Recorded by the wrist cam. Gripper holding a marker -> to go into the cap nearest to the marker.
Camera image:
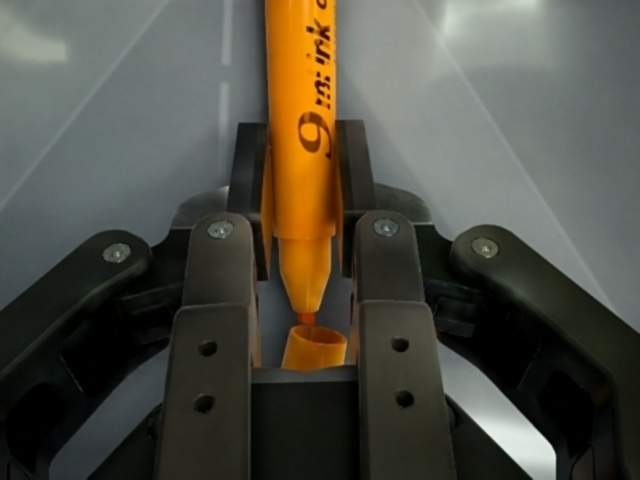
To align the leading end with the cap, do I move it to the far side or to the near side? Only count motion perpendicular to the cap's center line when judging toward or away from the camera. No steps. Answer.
Near side
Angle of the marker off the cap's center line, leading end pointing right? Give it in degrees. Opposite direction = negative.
11.2
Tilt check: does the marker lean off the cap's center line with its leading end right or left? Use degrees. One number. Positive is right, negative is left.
11.2
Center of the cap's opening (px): (318, 334)
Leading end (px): (307, 326)
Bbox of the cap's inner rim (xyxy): [294, 326, 342, 344]
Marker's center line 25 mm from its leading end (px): (306, 238)
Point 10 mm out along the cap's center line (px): (325, 300)
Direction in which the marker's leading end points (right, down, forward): [0.01, 0.99, 0.15]
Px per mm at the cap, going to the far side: 1.1
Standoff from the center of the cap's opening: 1.1 mm
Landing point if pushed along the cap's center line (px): (307, 330)
